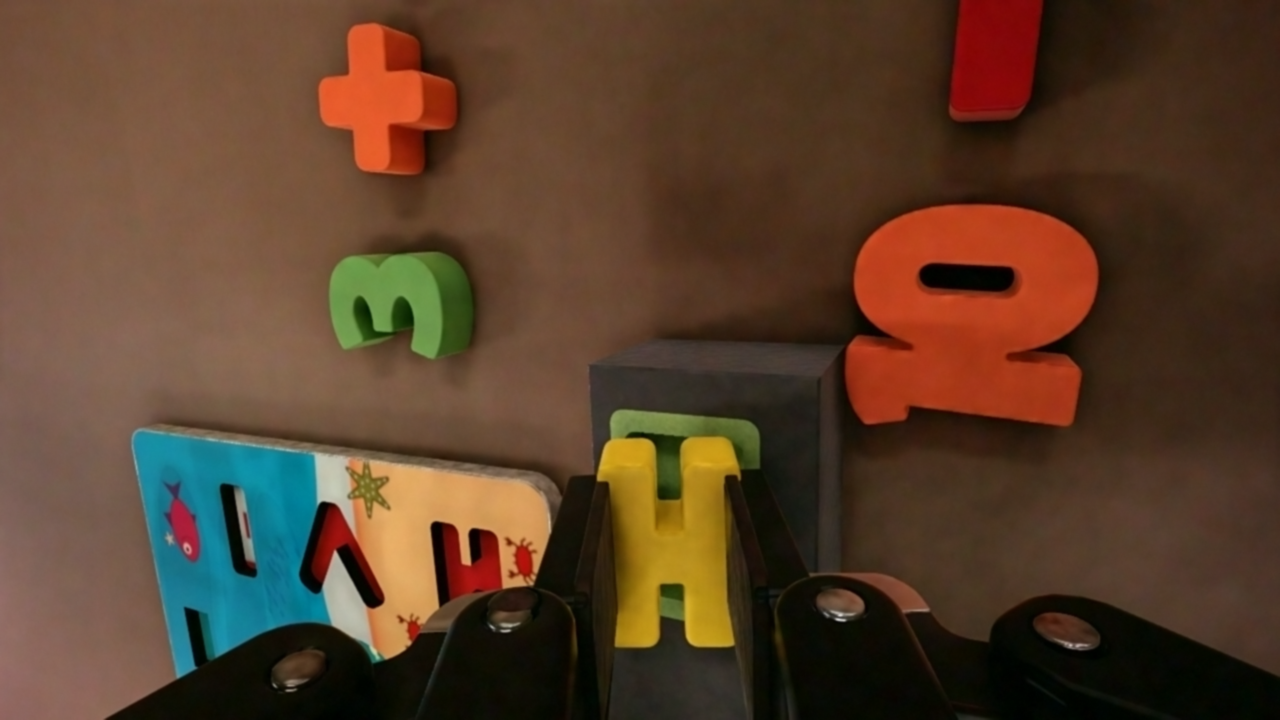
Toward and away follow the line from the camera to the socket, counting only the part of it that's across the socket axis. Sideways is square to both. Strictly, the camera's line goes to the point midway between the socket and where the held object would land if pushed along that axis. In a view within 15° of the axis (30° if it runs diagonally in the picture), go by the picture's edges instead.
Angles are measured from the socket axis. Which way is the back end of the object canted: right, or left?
It's canted right.
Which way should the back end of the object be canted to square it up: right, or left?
It should be canted left.
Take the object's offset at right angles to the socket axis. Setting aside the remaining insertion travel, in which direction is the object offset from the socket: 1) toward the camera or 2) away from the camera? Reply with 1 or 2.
1
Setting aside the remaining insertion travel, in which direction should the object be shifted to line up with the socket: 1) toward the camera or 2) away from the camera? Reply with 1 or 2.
2
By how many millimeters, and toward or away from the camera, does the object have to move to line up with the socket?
2 mm away from the camera.
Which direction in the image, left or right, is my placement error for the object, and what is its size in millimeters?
Left, 2 mm
